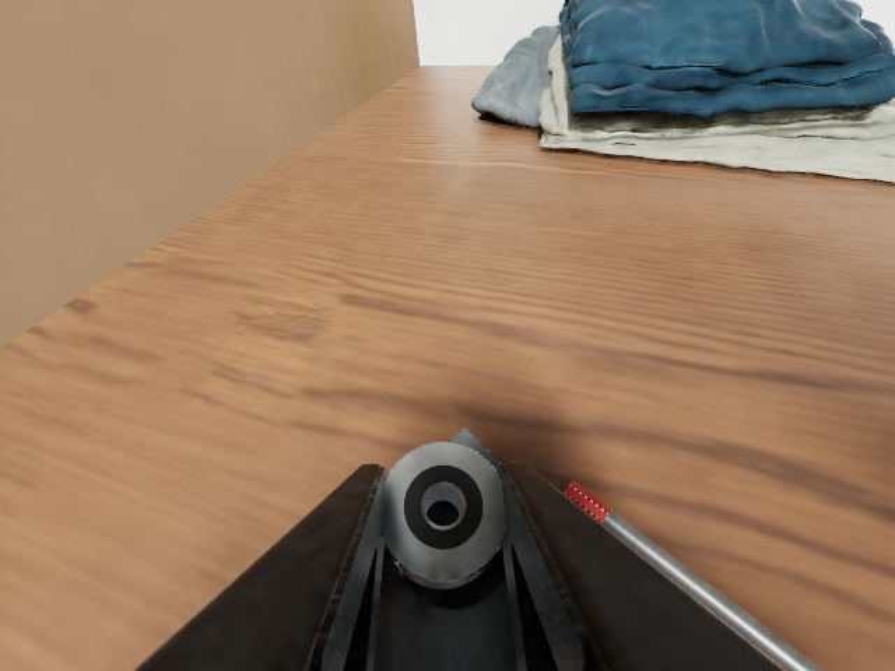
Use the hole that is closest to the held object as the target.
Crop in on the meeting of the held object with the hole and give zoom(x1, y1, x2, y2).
zoom(330, 390, 580, 640)
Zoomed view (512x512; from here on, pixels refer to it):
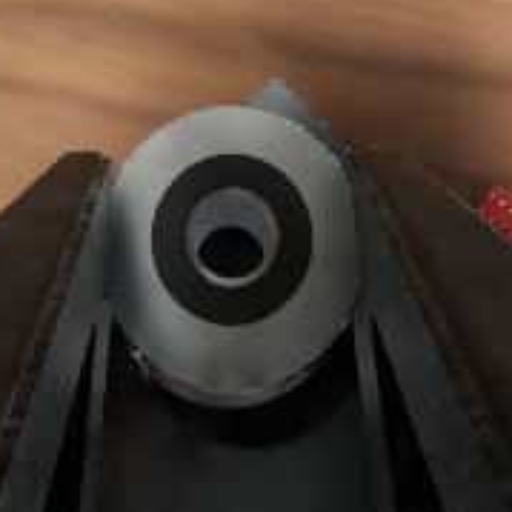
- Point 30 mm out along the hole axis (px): x=232, y=210
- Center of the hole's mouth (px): x=251, y=300
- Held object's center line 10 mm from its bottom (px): x=231, y=243

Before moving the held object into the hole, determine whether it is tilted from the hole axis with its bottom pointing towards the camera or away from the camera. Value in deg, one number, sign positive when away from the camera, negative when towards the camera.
6.4
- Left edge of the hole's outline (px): x=132, y=334
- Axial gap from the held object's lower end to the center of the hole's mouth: 6.5 mm
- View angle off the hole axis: 16.0°

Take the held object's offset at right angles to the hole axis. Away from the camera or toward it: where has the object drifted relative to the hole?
Away from it
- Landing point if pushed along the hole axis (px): x=234, y=281
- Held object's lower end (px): x=230, y=264

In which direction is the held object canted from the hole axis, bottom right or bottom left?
Left

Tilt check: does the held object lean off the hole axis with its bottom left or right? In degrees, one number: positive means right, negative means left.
-4.3
